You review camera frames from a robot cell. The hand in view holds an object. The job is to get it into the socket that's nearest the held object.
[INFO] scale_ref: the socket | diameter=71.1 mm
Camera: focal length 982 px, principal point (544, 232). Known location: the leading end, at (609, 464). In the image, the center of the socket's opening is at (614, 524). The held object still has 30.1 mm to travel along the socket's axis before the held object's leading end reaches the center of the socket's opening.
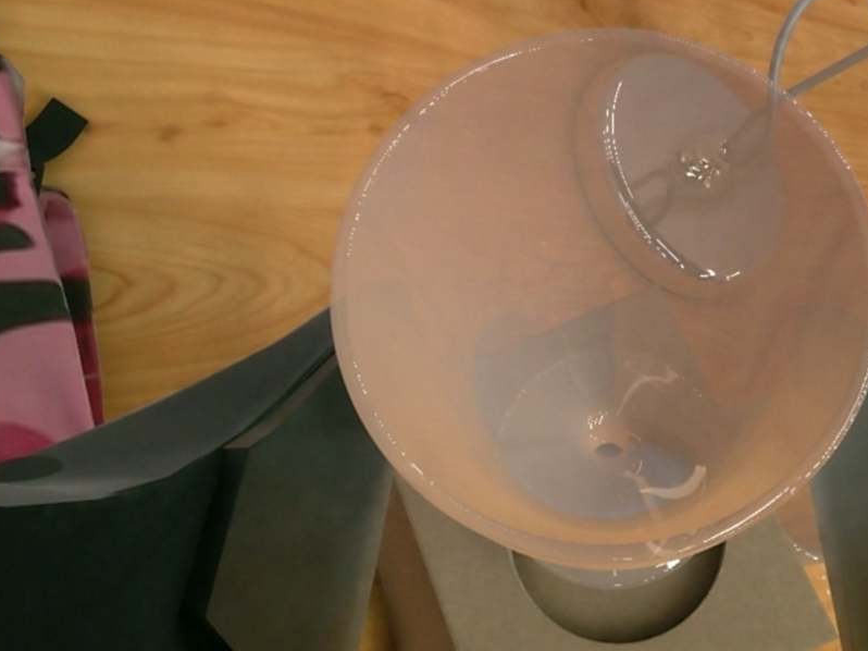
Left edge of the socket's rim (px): (505, 525)
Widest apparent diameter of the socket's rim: 230 px
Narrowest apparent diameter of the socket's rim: 220 px
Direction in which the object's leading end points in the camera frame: [0.07, 0.31, 0.95]
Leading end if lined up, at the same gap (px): (613, 511)
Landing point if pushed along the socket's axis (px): (610, 481)
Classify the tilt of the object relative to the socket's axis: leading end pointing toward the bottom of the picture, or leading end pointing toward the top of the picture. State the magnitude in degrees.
5 degrees up
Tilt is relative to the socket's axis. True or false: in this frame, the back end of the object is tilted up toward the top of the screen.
False
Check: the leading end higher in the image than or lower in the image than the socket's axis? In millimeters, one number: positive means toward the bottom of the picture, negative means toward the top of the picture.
-14
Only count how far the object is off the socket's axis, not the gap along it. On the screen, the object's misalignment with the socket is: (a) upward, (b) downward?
(a) upward
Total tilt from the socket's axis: 5 degrees
